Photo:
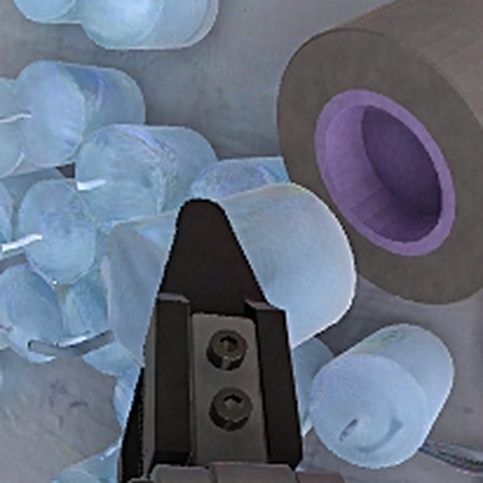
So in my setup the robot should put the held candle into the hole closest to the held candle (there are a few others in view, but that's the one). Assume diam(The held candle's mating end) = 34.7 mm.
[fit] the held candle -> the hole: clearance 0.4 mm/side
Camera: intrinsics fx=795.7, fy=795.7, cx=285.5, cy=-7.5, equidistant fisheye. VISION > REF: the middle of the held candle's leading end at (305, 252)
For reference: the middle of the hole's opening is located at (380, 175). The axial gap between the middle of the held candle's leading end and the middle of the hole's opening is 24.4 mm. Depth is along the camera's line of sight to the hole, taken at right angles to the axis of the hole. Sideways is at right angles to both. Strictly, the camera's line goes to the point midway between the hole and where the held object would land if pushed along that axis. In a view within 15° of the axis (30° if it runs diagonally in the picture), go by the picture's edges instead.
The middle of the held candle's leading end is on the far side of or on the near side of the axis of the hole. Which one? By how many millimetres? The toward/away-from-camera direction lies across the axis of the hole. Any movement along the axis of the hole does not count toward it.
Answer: 6.4 mm to the far side
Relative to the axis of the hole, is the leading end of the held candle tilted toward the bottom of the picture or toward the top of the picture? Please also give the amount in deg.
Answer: 8° down
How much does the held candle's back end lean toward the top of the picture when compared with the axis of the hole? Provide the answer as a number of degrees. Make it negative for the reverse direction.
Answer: 8
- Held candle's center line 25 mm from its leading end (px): (213, 291)
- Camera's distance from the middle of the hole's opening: 18.6 cm
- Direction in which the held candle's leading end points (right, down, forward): [0.76, -0.13, 0.64]
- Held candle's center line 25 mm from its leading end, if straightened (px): (217, 307)
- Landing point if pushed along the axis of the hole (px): (378, 203)
